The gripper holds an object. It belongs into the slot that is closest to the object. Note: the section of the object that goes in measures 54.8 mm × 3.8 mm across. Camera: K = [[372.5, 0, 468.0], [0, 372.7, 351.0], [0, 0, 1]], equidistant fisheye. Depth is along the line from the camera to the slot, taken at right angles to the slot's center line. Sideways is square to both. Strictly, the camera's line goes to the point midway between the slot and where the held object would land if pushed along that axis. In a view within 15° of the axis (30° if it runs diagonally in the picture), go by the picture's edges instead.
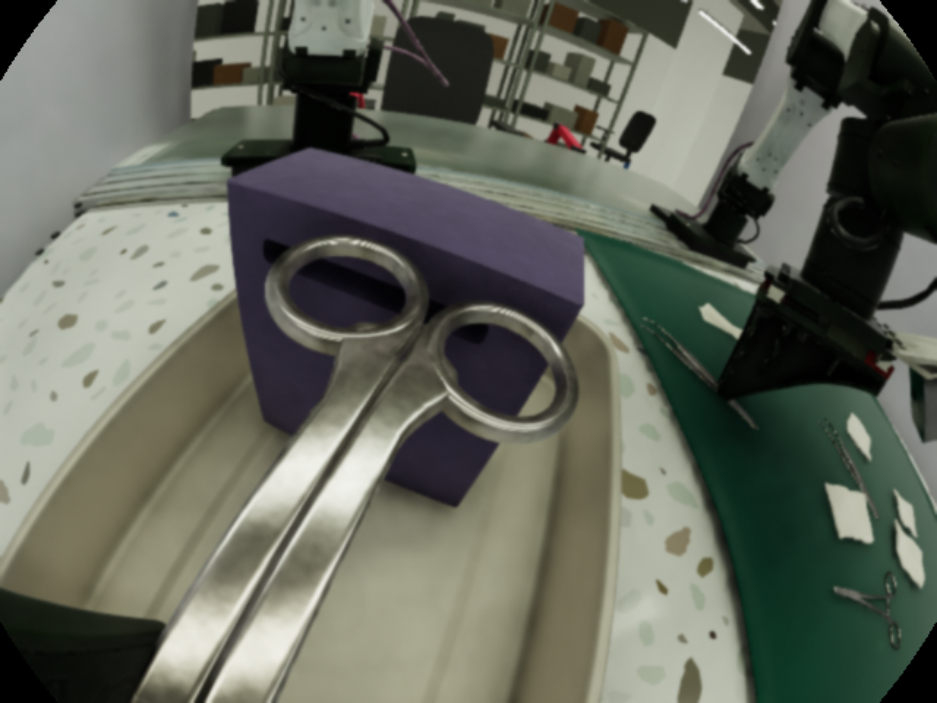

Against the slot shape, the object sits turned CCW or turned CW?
CW
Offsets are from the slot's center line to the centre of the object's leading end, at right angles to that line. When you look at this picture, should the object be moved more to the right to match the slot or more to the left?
left
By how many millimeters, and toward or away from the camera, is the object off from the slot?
17.5 mm toward the camera.
